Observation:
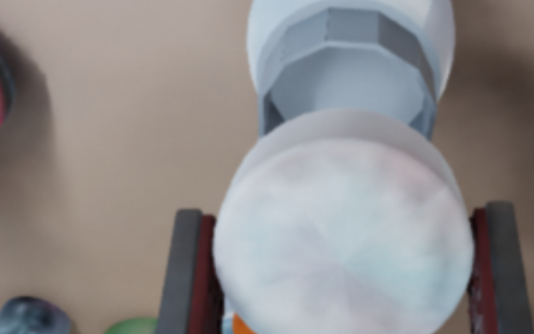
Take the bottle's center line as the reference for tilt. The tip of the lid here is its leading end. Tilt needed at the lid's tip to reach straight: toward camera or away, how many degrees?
Toward, 17°

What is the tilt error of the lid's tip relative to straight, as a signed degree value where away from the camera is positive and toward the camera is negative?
+17°

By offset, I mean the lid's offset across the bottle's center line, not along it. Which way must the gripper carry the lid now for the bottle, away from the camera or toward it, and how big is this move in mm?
Toward the camera, 3.2 mm.

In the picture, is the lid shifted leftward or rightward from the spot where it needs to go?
It's shifted rightward.
